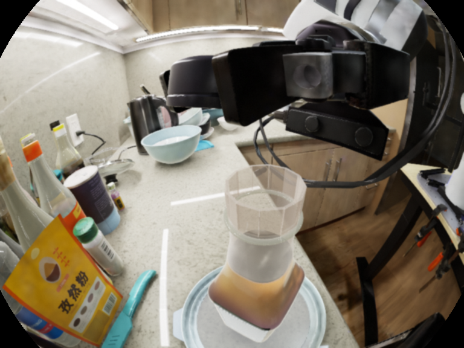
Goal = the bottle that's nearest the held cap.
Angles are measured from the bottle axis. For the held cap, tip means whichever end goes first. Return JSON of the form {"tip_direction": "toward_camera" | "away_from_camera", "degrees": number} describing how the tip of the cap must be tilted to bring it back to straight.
{"tip_direction": "away_from_camera", "degrees": 7}

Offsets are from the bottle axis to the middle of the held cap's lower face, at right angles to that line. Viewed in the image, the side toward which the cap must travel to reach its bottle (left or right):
Right

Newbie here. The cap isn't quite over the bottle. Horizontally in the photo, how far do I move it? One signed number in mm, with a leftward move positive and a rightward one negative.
-19 mm

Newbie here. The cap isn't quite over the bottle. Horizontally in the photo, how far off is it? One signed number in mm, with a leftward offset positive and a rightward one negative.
+19 mm

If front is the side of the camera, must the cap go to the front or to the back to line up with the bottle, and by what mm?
To the front, 11 mm.

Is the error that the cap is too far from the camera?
Yes

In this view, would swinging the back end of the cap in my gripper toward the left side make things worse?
No
